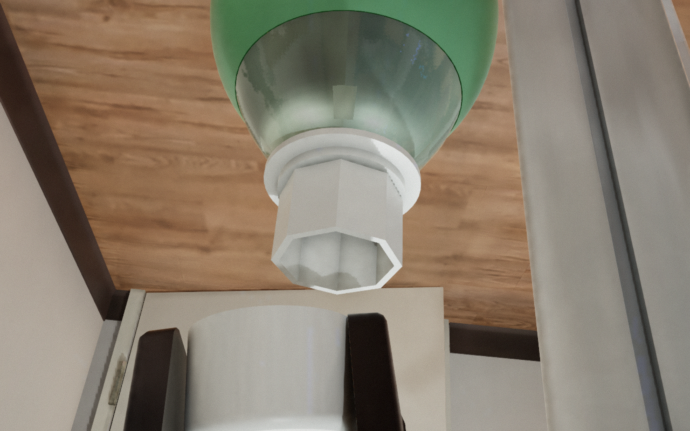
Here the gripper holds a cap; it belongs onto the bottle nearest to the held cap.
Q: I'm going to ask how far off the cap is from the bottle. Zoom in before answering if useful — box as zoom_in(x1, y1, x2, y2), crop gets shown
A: zoom_in(160, 11, 580, 431)
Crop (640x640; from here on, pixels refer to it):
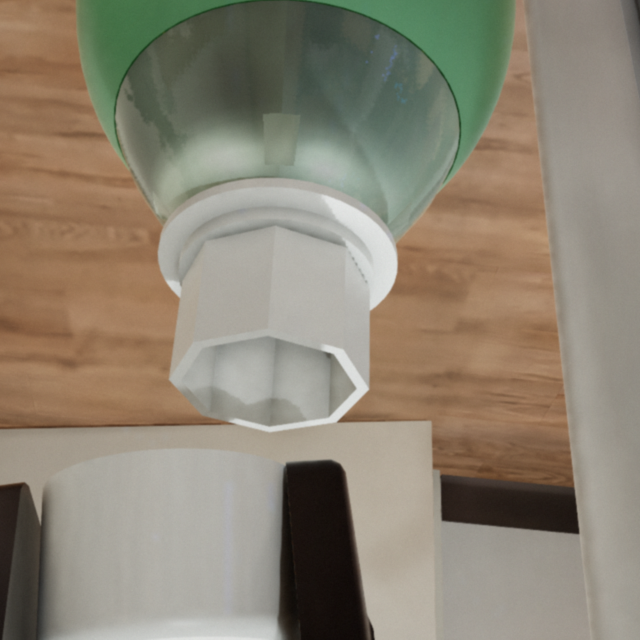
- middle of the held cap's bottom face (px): [172, 491]
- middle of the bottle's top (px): [269, 385]
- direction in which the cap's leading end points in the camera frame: [-0.06, -0.89, 0.45]

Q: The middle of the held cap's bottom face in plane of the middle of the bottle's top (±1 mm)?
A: no
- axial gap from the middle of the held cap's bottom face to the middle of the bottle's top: 14.0 mm
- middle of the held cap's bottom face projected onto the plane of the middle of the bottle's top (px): [187, 388]

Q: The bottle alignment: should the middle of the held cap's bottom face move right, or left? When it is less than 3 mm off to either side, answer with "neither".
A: right

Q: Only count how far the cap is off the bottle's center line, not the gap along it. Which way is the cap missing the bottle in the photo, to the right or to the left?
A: It's missing it to the left.

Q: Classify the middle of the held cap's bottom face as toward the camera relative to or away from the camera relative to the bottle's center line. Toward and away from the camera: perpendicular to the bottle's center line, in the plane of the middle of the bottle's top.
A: away

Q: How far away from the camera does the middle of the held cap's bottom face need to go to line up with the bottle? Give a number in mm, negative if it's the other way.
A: -3.0

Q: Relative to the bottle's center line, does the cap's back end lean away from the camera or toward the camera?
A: away

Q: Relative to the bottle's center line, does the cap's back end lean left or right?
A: right

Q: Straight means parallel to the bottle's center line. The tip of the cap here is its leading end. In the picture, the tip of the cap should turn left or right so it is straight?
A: right
